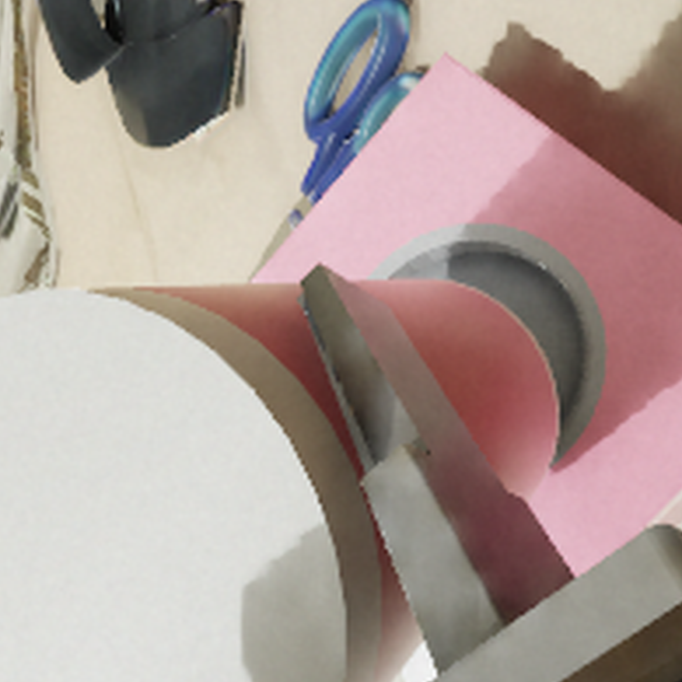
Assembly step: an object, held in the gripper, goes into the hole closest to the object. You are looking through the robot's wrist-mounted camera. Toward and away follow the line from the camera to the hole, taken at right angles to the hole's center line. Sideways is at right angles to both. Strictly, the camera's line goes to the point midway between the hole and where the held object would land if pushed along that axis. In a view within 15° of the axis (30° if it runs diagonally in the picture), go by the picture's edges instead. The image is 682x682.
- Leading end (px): (424, 410)
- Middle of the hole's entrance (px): (462, 356)
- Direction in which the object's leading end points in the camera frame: [0.39, -0.07, 0.92]
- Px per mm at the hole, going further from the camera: 2.8
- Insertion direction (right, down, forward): [0.42, 0.18, 0.89]
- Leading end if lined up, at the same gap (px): (433, 339)
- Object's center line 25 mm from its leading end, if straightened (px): (394, 401)
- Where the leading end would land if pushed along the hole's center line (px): (454, 420)
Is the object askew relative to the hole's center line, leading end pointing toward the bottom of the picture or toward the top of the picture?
Up
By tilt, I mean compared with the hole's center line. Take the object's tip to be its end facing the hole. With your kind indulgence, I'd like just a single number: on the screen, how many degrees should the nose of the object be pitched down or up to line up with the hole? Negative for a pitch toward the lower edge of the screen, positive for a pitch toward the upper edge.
-13°
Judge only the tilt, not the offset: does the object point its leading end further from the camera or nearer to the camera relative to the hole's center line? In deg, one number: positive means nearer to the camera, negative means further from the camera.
-7
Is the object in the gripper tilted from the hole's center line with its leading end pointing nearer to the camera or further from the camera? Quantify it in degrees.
Further, 7°
